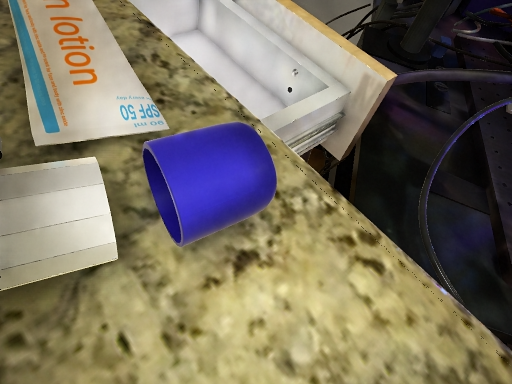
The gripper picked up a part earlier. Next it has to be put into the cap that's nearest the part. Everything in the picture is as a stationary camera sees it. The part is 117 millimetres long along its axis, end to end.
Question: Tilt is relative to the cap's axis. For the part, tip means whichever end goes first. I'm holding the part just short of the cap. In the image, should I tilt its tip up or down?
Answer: Up
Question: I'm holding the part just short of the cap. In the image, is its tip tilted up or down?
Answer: Down
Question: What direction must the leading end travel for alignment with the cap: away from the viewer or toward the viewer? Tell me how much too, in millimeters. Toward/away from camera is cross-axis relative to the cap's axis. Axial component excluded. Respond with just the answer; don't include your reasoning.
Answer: 2.9 mm away
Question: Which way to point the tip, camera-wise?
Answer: Toward the camera.
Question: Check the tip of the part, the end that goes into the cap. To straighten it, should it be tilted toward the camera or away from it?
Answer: Toward the camera
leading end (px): (106, 209)
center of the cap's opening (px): (161, 196)
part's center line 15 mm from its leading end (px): (50, 220)
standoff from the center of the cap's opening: 17.6 mm
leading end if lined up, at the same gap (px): (108, 214)
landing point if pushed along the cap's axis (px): (161, 191)
